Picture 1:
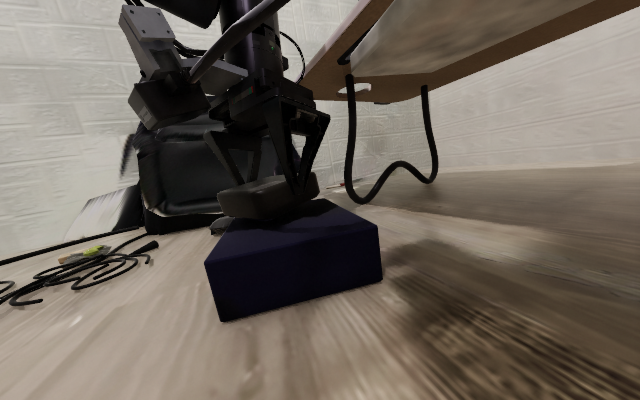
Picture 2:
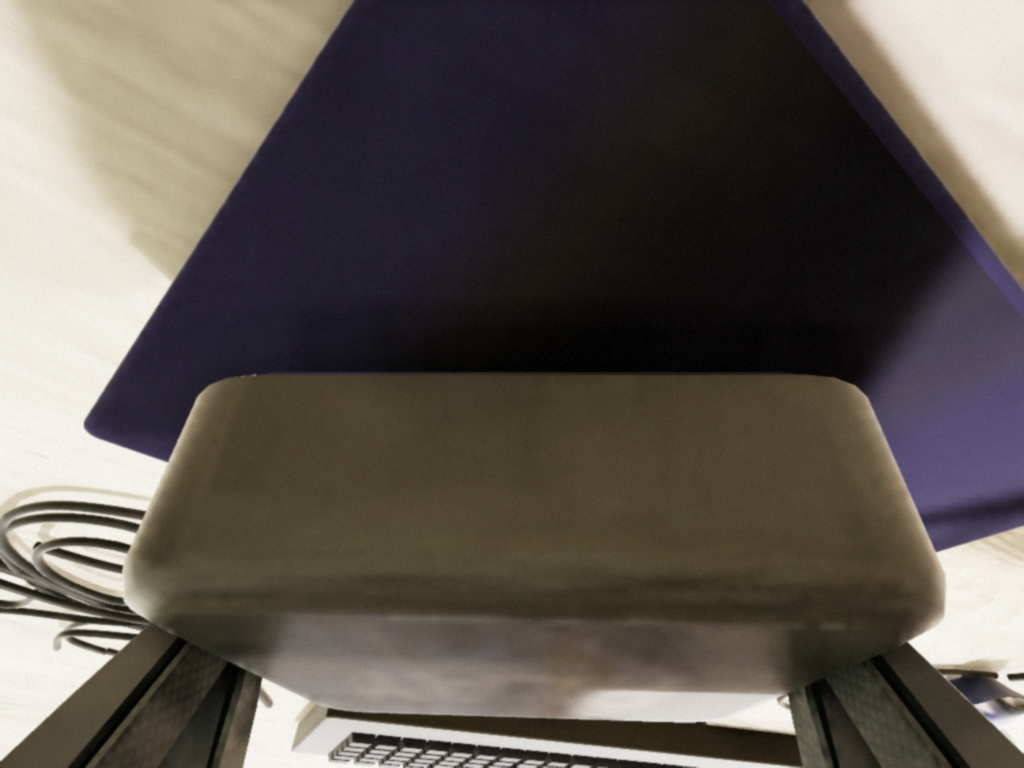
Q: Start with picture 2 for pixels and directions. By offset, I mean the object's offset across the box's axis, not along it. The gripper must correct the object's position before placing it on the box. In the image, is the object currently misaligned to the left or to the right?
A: To the left
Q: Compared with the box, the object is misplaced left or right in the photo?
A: Left
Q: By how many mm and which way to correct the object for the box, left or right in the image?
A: 17.4 mm right
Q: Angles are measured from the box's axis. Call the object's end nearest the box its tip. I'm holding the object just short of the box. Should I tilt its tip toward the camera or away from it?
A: Away from the camera.
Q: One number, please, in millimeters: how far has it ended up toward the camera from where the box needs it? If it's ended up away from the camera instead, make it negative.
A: +3.1 mm
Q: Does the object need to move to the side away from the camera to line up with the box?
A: Yes
